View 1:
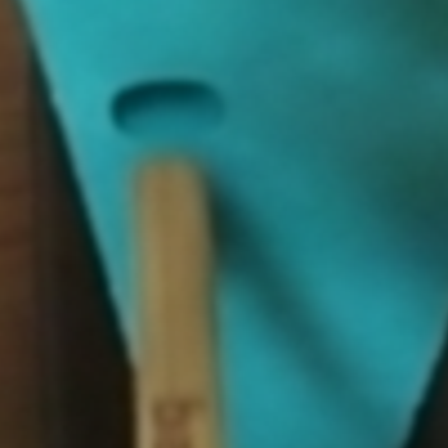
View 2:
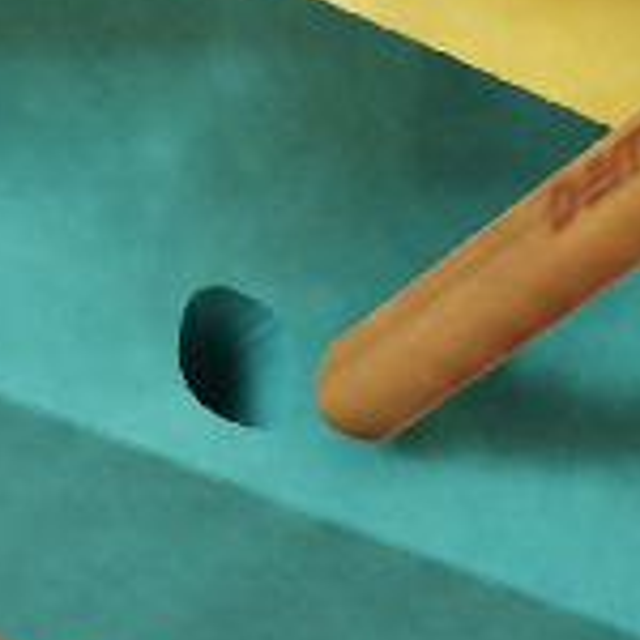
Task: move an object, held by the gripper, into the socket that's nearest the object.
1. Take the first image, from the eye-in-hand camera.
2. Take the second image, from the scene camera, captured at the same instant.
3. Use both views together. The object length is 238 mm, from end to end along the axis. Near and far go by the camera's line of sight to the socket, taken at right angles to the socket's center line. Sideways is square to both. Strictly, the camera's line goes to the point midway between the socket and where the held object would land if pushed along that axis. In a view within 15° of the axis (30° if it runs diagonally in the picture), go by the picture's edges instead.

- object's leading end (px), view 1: [168, 169]
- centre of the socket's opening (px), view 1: [167, 110]
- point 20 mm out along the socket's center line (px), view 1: [180, 279]
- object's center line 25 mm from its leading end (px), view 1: [179, 374]
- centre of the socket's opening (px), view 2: [238, 357]
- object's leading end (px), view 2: [350, 398]
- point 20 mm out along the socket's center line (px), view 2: [409, 239]
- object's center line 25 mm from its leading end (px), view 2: [555, 250]
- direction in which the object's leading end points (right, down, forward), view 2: [-0.51, 0.38, 0.77]
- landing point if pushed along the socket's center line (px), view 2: [339, 405]
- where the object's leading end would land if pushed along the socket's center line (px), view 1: [167, 159]

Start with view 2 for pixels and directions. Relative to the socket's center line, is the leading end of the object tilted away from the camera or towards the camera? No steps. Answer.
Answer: away

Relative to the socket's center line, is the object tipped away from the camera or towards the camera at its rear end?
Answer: towards

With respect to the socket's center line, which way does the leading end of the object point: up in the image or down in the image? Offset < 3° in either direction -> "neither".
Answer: neither

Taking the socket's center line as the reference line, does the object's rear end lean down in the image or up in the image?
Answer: up

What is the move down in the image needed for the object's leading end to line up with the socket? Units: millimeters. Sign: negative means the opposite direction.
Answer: -6.6

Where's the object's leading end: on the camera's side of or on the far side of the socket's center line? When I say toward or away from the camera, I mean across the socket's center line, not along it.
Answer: far side

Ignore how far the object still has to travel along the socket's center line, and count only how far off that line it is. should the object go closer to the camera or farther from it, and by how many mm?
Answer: closer to the camera, 5.3 mm
